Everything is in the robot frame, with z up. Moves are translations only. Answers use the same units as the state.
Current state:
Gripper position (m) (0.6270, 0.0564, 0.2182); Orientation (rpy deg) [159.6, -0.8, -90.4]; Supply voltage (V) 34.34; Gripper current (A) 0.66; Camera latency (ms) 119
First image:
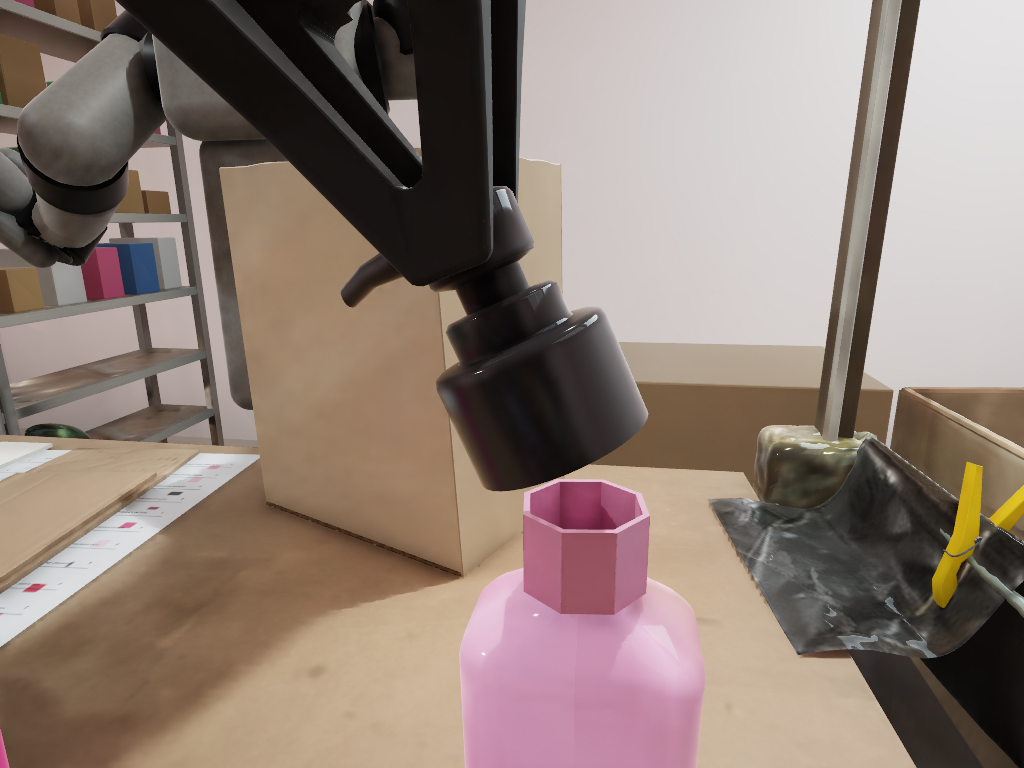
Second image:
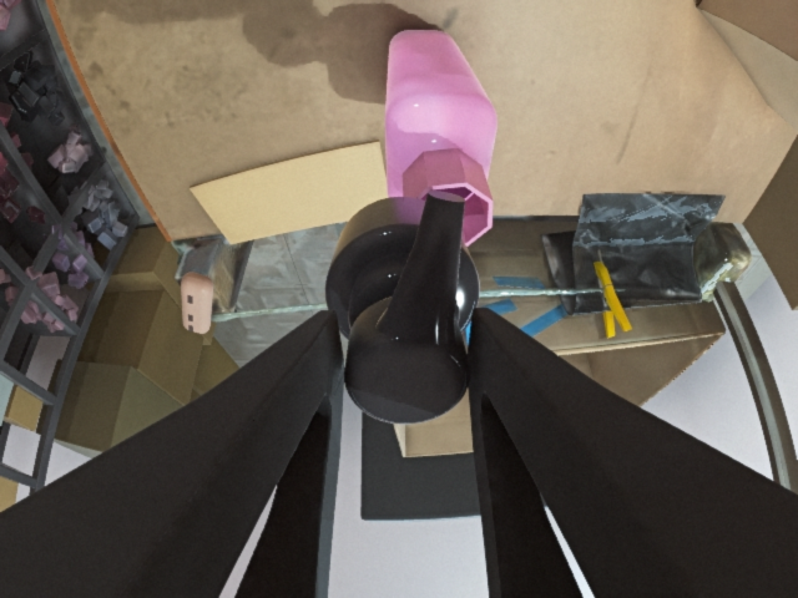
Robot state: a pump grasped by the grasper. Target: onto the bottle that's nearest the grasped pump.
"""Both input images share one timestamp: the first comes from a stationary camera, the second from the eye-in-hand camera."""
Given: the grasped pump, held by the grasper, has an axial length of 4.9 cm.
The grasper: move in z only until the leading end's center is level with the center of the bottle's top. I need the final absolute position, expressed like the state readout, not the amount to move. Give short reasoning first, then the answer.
Now at (0.6270, 0.0564, 0.2182)
Move by (0.0000, 0.0000, -0.0198)
x: 0.6270 + 0.0000 = 0.6270
y: 0.0564 + 0.0000 = 0.0564
z: 0.2182 - 0.0198 = 0.1984
Answer: (0.6270, 0.0564, 0.1984)
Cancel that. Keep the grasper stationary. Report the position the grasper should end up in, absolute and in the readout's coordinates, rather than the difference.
(0.6270, 0.0564, 0.2182)
